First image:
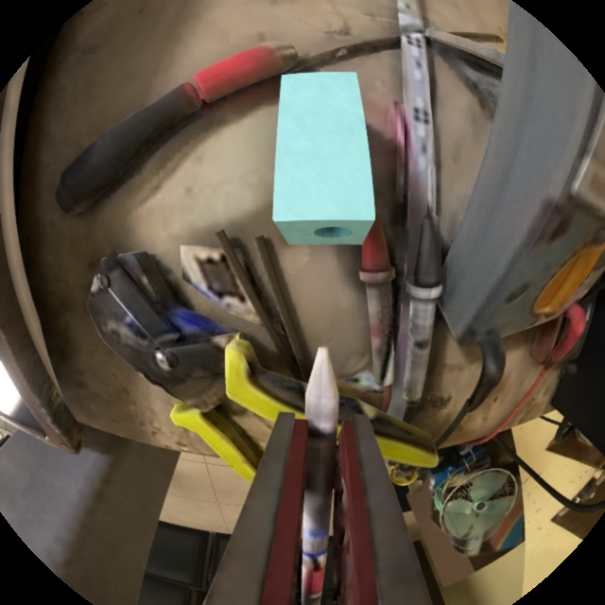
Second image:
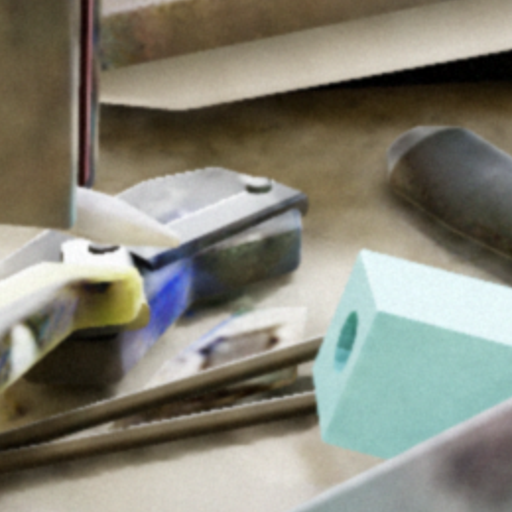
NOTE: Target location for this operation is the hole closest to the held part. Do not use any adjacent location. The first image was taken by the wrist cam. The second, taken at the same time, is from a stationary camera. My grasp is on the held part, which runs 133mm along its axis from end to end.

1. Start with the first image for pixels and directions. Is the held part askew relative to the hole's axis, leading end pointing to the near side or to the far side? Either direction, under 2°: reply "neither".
neither

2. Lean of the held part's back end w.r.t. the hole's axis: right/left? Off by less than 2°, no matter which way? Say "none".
none

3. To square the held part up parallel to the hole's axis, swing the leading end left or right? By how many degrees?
0°

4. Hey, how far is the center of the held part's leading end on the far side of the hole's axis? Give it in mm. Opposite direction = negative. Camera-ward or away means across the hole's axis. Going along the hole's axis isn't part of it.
-7.4

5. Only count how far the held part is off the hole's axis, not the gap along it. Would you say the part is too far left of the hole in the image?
Yes
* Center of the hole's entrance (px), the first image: [333, 232]
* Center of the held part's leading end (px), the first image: [323, 346]
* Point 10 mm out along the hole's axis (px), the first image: [333, 272]
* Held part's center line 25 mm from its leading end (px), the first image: [320, 450]
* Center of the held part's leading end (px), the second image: [180, 242]
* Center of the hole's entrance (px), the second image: [345, 342]
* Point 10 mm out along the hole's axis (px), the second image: [278, 324]
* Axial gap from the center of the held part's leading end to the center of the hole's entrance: 26.7 mm
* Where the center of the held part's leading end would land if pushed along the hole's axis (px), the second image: [362, 290]
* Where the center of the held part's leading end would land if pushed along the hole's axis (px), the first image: [323, 223]

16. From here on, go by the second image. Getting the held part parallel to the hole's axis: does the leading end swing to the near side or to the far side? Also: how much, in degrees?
0°

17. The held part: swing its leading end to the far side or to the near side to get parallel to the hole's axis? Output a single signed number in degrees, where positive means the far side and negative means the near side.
0
